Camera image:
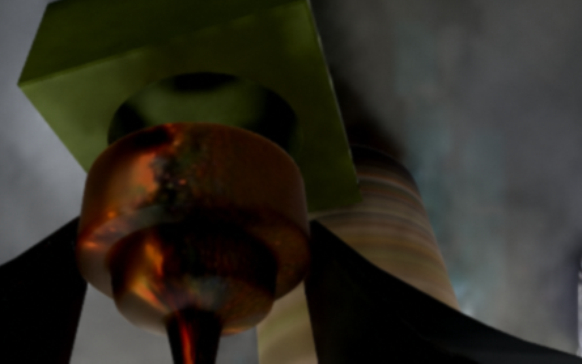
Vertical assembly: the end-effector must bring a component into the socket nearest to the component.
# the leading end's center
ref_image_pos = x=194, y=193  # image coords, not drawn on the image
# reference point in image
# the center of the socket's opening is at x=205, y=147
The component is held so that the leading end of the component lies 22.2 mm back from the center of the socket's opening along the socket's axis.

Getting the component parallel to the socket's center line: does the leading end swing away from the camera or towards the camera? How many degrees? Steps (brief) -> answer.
If it were straight, the component would be seen about 52° from end-on
It's seen about 54° from end-on
Its rear end leans 54 - 52 = 2° away from the camera, so its leading end points towards the camera
Answer: away, 2°
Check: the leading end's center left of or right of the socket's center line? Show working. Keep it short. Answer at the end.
Leading end at x=194, y=193, socket at x=205, y=147
Gap along the axis ≈ 22.2 mm
Pushed straight in, it lands at x=196, y=133
Its miss has a component of 9.2 px left
Scale that way ≈ 3.36 px/mm
Offset = 9.2 / 3.36 = 2.7 mm
Answer: left
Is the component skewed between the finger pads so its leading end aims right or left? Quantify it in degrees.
left, 1°
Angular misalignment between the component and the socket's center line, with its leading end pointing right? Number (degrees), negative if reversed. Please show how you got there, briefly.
Leading end at x=194, y=193
30 mm back along its center line: x=192, y=303
If it were straight, that would be at x=192, y=300
The difference has a component of 0.4 px right
At about 4.43 px/mm, that's 0.4 / 4.43 = 0.1 mm
Its rear end leans asin(0.1 / 30) = 0° that way
Answer: 0
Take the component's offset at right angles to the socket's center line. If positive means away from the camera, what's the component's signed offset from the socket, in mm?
-6.0 mm
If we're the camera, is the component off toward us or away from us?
toward us
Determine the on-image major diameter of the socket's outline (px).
196 px
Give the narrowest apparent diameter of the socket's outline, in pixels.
133 px
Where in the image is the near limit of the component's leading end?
x=194, y=119
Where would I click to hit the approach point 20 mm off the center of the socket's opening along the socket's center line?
x=204, y=201
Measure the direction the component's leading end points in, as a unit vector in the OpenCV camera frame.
[0.01, -0.71, 0.71]
